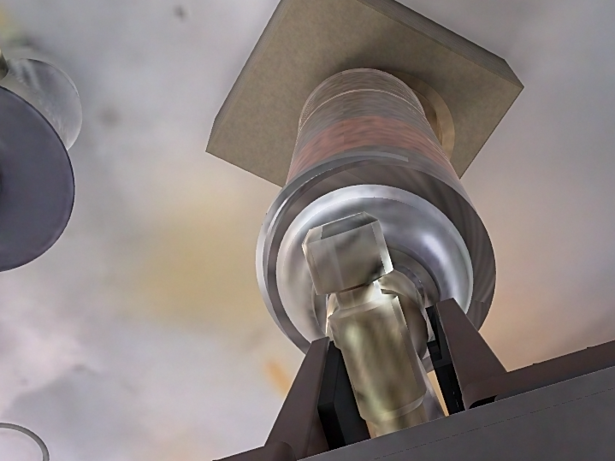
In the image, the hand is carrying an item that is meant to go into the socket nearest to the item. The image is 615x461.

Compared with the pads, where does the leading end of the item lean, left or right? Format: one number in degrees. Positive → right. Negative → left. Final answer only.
+1
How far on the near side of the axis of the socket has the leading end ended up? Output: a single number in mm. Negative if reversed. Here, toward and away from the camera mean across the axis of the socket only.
+17.9
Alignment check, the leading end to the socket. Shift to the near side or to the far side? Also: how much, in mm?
17.9 mm to the far side
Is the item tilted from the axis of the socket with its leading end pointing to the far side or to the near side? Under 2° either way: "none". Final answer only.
far side
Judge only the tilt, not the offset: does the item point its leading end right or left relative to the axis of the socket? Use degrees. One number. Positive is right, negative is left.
0
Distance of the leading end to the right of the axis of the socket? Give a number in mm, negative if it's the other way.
-7.7
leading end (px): [362, 131]
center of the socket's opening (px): [378, 140]
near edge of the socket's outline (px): [368, 82]
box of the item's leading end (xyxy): [298, 68, 426, 193]
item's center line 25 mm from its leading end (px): [364, 143]
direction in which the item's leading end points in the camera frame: [0.02, -0.13, 0.99]
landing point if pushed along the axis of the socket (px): [359, 113]
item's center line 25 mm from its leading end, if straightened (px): [366, 154]
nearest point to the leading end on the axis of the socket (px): [382, 159]
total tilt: 13°
